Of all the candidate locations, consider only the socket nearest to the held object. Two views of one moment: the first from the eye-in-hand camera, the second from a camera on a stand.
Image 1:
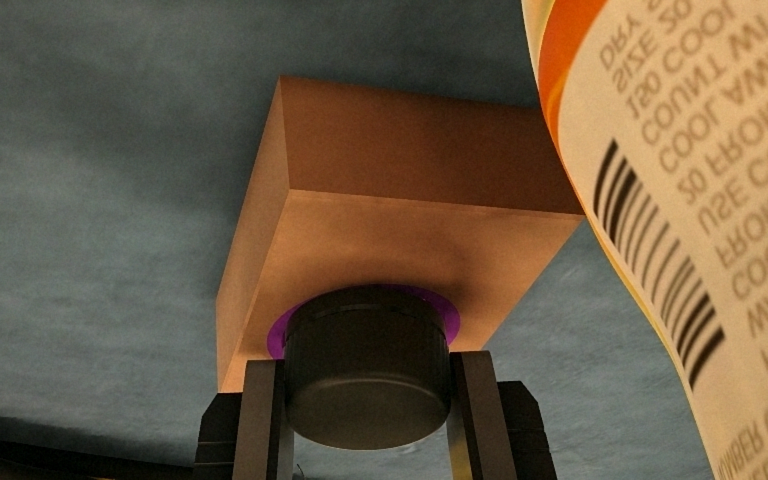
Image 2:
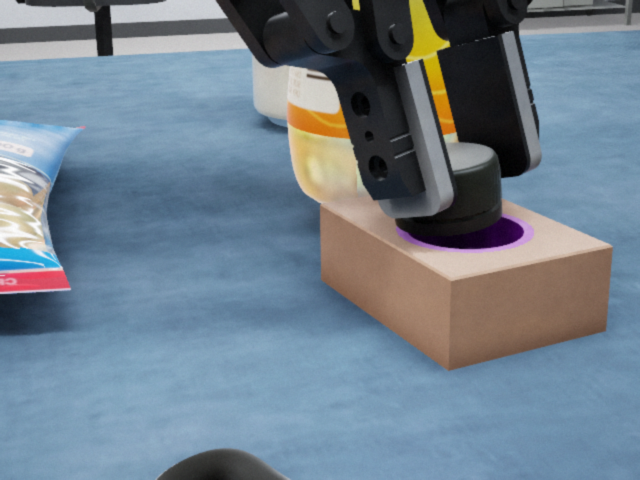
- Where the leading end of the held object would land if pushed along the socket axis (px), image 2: (448, 224)
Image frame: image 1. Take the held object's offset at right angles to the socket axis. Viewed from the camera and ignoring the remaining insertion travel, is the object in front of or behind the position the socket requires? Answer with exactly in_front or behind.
in_front
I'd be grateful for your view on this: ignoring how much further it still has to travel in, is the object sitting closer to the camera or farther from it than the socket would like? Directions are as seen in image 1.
closer
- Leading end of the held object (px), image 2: (448, 217)
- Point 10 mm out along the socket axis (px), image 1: (371, 384)
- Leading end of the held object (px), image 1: (365, 331)
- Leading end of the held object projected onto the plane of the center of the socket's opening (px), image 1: (364, 321)
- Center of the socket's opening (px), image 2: (464, 229)
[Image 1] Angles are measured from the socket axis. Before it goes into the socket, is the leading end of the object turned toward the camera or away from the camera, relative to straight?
away
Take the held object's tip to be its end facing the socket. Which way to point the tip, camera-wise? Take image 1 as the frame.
Toward the camera.
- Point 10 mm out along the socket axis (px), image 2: (465, 193)
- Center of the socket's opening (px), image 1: (364, 336)
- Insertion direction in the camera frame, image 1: [-0.13, -0.81, 0.57]
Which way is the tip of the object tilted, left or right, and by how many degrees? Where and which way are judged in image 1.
Right, 6 degrees
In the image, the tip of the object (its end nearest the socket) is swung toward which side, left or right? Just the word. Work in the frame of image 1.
right
